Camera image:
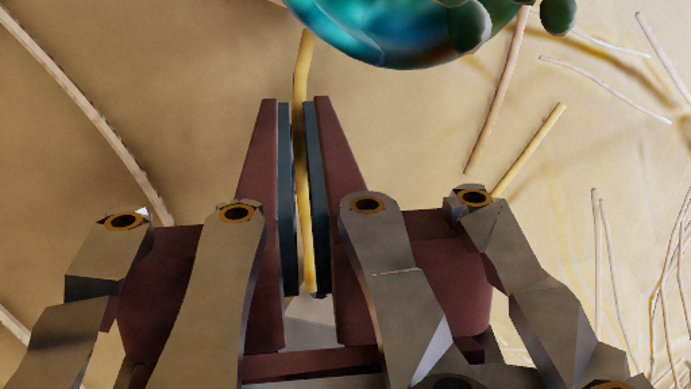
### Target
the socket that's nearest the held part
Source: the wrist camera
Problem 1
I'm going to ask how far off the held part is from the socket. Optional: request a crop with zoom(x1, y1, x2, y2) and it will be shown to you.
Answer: zoom(250, 170, 390, 310)
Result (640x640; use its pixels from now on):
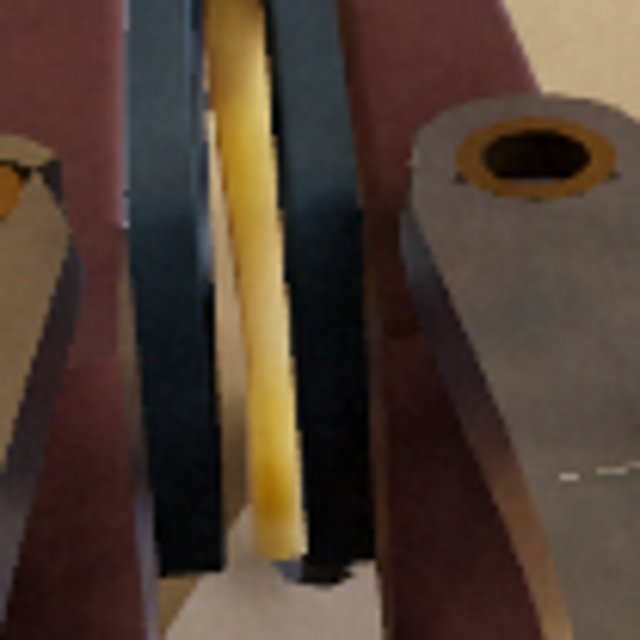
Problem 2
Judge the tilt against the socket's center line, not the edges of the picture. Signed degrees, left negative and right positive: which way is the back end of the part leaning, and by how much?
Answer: -8°
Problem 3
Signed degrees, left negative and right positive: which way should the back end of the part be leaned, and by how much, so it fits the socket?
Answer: +8°
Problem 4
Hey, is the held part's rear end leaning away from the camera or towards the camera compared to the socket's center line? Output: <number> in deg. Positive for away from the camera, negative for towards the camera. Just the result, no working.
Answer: 0
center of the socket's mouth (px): [314, 569]
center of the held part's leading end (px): [279, 550]
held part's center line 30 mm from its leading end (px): [260, 124]
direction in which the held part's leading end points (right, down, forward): [0.02, 0.95, 0.31]
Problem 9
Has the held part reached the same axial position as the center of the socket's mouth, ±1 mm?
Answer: yes
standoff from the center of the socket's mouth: 0 mm
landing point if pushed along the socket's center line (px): [278, 555]
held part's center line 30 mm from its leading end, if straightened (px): [325, 127]
